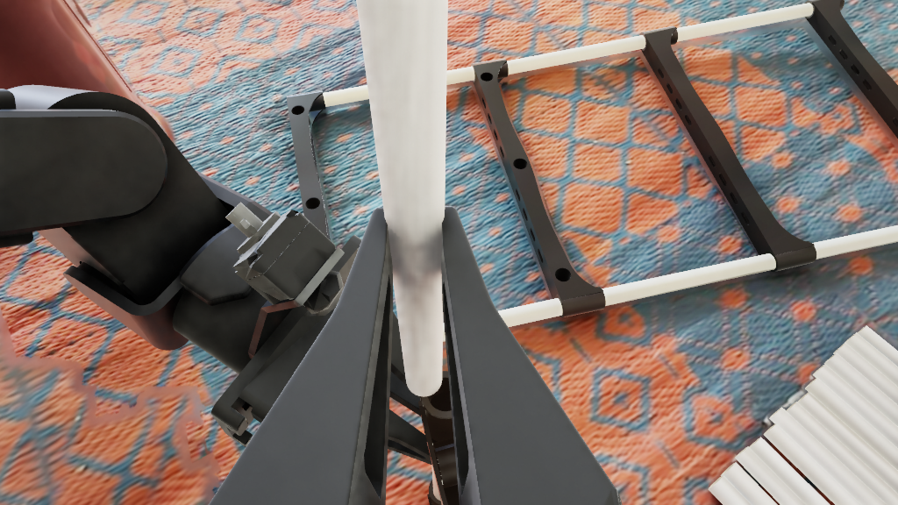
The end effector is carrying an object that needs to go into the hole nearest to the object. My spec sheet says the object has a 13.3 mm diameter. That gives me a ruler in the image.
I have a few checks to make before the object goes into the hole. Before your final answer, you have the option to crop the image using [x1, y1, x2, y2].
[360, 290, 500, 430]
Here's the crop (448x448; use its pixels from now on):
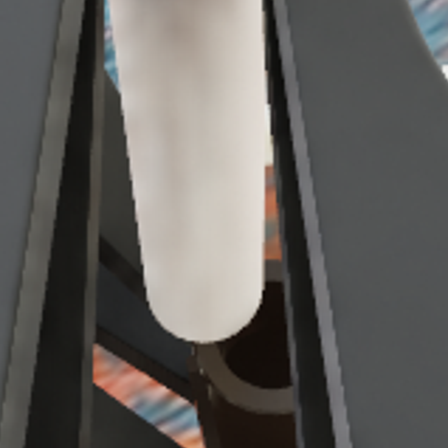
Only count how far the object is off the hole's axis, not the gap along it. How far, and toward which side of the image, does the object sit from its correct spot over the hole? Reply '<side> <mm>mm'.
left 7.9mm
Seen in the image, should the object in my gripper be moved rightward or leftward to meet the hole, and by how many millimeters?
Rightward, 7.9 mm
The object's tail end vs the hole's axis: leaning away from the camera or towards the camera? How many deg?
1° towards
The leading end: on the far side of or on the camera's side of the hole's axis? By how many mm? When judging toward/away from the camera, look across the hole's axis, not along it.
1.5 mm to the far side
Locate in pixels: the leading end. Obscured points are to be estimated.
[204, 285]
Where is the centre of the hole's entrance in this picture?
[272, 334]
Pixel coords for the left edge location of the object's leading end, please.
[146, 287]
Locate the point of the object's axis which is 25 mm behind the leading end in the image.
[199, 203]
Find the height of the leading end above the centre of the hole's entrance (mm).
13.1
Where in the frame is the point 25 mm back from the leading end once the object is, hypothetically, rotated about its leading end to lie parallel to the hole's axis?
[198, 199]
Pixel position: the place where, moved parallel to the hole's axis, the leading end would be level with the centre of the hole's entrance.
[207, 324]
